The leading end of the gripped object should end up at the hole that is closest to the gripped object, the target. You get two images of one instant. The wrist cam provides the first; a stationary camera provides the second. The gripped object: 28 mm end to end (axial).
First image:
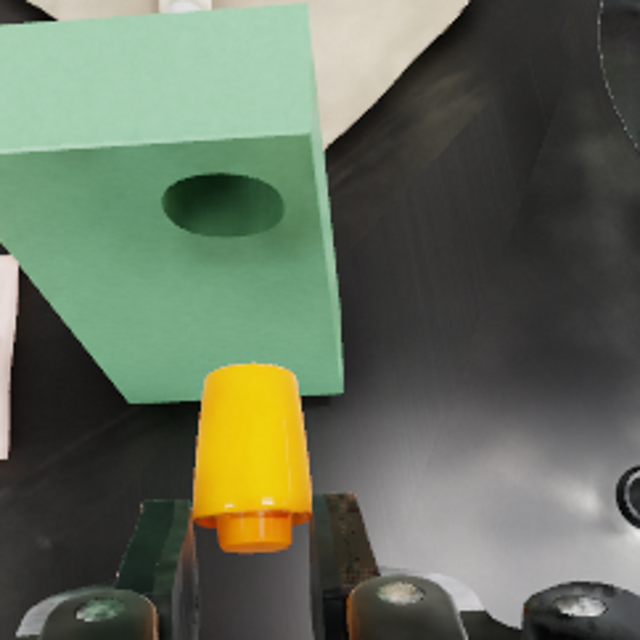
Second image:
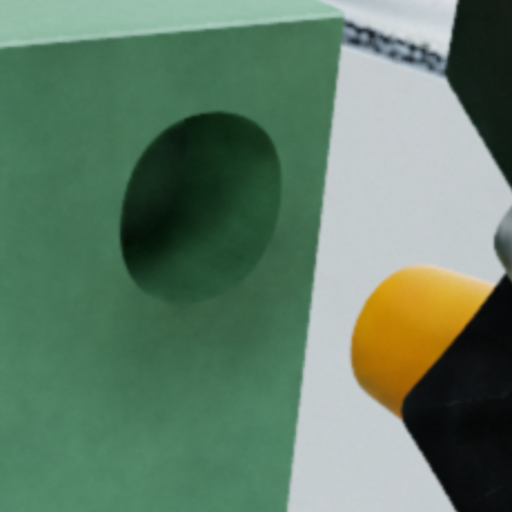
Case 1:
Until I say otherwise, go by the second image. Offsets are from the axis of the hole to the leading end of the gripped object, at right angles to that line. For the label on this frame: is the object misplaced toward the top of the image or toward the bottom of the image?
Bottom
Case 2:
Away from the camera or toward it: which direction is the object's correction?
Toward the camera.
